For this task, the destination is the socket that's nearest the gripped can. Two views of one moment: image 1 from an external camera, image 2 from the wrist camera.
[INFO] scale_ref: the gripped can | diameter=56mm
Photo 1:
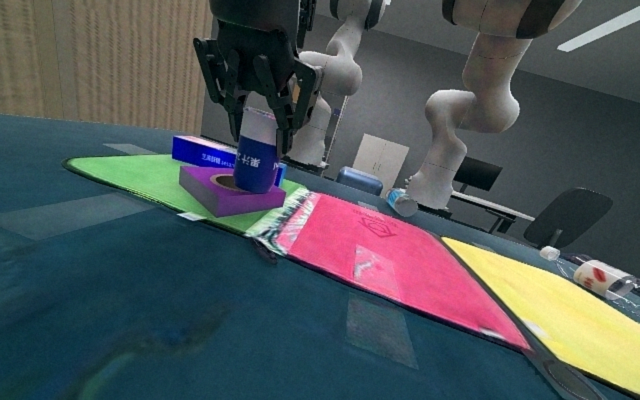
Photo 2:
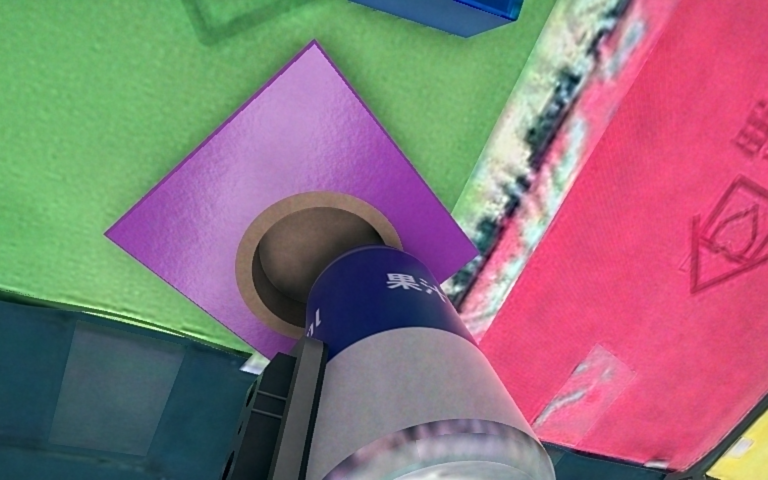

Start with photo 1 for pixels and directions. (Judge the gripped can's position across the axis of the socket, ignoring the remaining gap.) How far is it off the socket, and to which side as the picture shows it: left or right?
20 mm to the right
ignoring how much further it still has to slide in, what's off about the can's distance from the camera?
it's too close
